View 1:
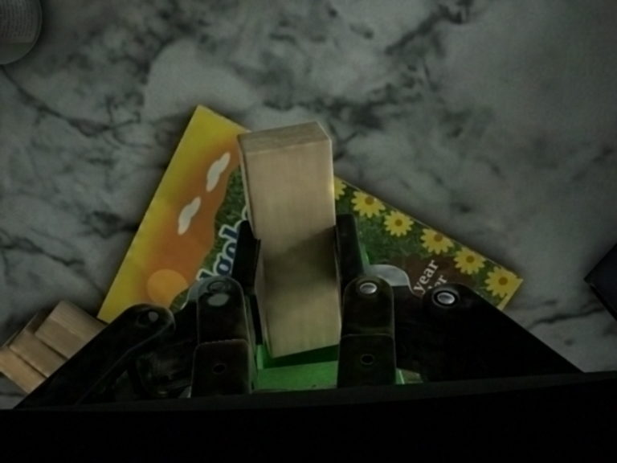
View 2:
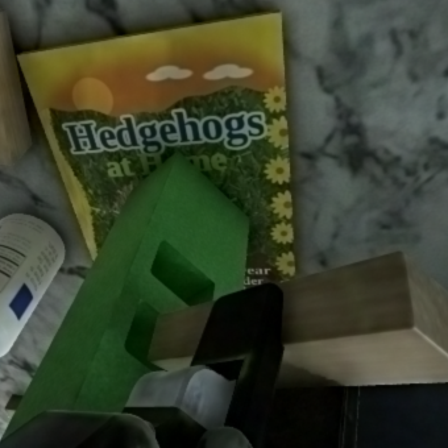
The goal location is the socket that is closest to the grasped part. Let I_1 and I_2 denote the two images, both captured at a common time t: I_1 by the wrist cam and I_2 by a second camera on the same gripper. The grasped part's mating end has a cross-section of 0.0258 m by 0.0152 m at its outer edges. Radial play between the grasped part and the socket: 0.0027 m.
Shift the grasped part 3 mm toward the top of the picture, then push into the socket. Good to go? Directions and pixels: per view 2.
No. Swing the grasped part's tail end 10 deg toward the top of the picture and 9 deg away from the viewer, pivoting on its leading end. Roll it 11 deg clockwise, as seen from its tail end. Then make that move, and push it straight in.
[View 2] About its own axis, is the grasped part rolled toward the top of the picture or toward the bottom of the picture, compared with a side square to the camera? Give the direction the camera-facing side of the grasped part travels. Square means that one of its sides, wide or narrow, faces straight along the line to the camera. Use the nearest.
Up
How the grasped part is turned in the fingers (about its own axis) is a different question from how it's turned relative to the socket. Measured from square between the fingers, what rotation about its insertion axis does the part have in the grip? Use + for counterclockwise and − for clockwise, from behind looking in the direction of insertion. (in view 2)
12°
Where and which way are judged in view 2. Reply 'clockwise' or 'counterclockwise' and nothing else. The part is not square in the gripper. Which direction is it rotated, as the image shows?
counterclockwise
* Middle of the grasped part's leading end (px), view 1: (302, 338)
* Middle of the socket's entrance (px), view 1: (300, 350)
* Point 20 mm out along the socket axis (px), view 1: (292, 299)
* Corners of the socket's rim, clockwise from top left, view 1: (258, 341), (341, 331), (345, 359), (254, 370)
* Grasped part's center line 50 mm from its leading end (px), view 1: (287, 215)
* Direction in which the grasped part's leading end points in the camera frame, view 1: [0.09, 0.85, 0.52]
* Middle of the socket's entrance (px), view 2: (167, 349)
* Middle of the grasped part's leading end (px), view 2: (181, 353)
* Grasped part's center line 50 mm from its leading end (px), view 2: (319, 330)
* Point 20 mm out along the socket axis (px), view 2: (211, 327)
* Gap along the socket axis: 6 mm
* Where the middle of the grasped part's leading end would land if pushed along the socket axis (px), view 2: (169, 359)
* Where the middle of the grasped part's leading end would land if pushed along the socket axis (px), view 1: (304, 353)
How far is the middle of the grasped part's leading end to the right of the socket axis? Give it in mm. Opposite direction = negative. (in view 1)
1
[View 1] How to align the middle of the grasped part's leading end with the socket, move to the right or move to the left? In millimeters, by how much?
Left, 1 mm
